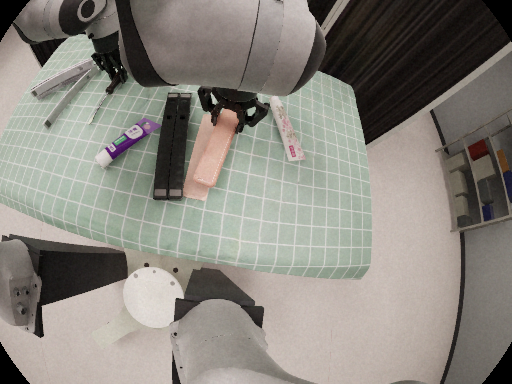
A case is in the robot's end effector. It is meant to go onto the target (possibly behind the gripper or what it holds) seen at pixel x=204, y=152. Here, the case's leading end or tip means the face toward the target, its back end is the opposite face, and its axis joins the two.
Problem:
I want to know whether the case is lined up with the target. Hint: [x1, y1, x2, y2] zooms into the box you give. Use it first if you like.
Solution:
[130, 80, 310, 260]
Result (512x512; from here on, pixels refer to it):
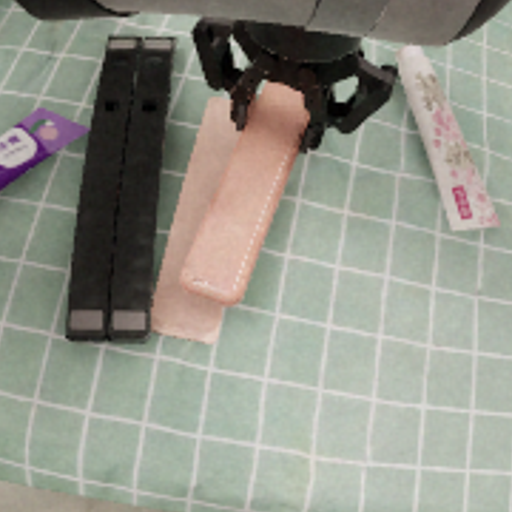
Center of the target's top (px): (210, 207)
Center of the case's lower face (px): (254, 182)
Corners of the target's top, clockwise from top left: (209, 95), (268, 107), (216, 345), (145, 331)
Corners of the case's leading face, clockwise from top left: (270, 79), (321, 97), (237, 312), (176, 290)
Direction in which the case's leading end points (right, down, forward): [-0.24, 0.27, 0.93]
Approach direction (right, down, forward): [-0.27, 0.28, 0.92]
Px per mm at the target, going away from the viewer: 1.2
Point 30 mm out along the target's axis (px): (212, 188)
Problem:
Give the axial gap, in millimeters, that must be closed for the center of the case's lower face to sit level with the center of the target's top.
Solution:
Unclear from this far: probably 0 to 30 mm. A closer look would help.
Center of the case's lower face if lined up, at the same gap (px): (211, 196)
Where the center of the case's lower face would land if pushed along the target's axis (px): (251, 193)
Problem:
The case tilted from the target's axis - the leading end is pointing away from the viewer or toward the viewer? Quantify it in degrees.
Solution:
1° away
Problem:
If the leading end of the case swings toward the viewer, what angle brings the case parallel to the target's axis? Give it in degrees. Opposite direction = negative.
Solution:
1
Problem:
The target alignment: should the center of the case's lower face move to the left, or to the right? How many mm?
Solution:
30 mm left
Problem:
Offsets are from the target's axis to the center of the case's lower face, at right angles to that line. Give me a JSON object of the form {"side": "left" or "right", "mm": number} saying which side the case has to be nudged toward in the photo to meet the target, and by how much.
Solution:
{"side": "left", "mm": 30}
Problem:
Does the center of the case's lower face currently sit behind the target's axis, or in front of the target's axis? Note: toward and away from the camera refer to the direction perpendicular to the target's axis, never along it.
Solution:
Behind
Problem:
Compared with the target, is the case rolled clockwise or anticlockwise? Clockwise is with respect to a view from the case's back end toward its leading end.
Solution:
Clockwise
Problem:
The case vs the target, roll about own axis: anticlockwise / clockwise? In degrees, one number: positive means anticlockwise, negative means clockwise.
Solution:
-9
